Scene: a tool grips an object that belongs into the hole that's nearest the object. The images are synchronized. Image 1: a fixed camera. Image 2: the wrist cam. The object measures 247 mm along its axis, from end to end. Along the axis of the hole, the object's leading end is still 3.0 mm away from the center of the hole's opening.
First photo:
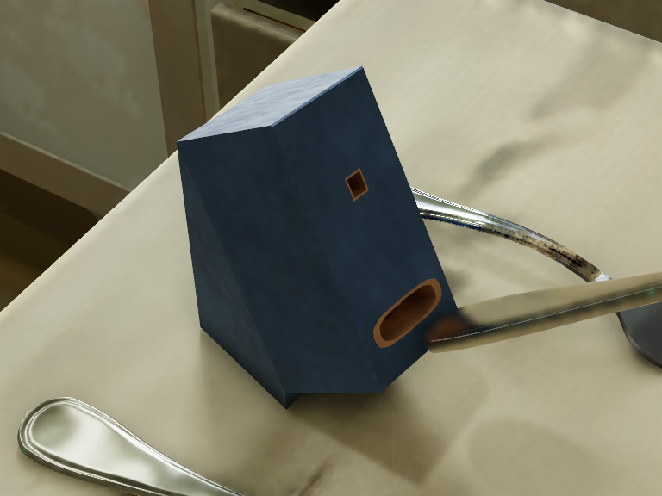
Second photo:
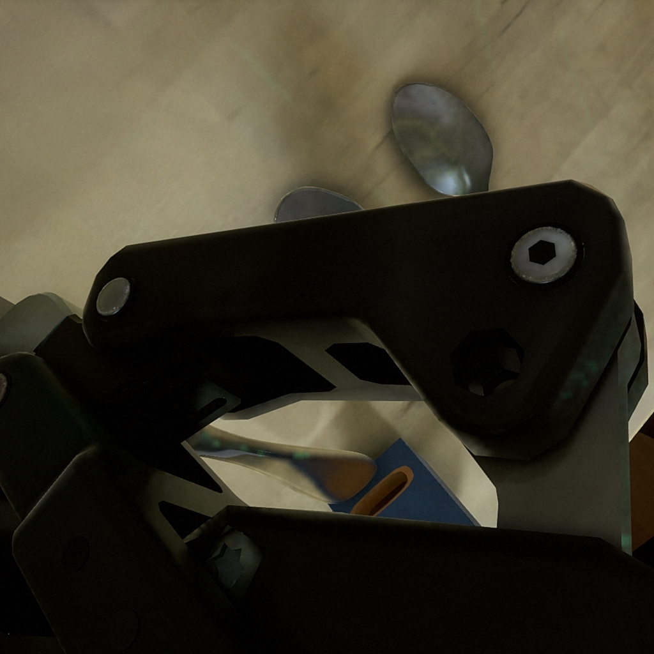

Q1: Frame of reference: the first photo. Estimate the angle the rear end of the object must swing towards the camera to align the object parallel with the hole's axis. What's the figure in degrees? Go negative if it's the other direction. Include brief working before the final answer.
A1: If it were straight, the object would be seen about 49° from end-on
It's seen about 52° from end-on
Its rear end leans 52 - 49 = 3° away from the camera, so its leading end points towards the camera
So: 3
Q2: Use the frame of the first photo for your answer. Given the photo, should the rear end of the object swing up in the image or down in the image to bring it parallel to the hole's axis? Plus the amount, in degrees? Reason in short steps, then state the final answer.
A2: Leading end at (432, 333)
50 mm back along its center line: (583, 301)
If it were straight, that would be at (580, 328)
The difference has a component of 26.3 px up in the image
At about 3.95 px/mm, that's 26.3 / 3.95 = 6.7 mm
Its rear end leans asin(6.7 / 50) = 8° that way, so its leading end points down in the image
So: 8 degrees down
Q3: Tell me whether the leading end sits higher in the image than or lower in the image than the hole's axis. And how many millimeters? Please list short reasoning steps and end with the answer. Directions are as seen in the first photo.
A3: Leading end at (432, 333), hole at (408, 312)
Gap along the axis ≈ 3.0 mm
Pushed straight in, it lands at (423, 333)
Its miss has a component of 21.5 px down in the image
Scale that way ≈ 3.64 px/mm
Offset = 21.5 / 3.64 = 5.9 mm
So: 5.9 mm lower
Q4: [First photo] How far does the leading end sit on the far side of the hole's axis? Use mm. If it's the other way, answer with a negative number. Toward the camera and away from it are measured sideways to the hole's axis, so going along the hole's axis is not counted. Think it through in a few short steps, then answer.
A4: The first photo: leading end at (432, 333), hole at (408, 312)
The second photo: leading end at (361, 483), hole at (381, 495)
Let g be the gap along the axis, d the offset away from the first photo's camera, and s the offset downward in the first photo
s ≈ 5.9 mm
In the first photo it looks 6.2 mm out along the axis: 0.74 g + 0.67 d - 0.01 s = 6.2
In the second photo it looks 0.0 mm across the axis (down is positive): 0.7 d - 0.72 s = 0.0
Solving: g = 3.0 mm, d = 6.1 mm
So: 6.1
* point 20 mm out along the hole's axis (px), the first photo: (464, 309)
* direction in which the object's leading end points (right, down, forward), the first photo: [-0.73, 0.20, 0.66]
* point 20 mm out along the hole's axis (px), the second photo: (362, 483)
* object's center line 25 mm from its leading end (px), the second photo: (335, 476)
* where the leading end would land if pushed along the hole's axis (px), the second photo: (364, 484)
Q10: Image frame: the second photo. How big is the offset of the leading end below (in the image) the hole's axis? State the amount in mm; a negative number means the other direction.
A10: -5.0
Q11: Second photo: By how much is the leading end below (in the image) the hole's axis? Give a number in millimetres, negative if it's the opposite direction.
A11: -5.0
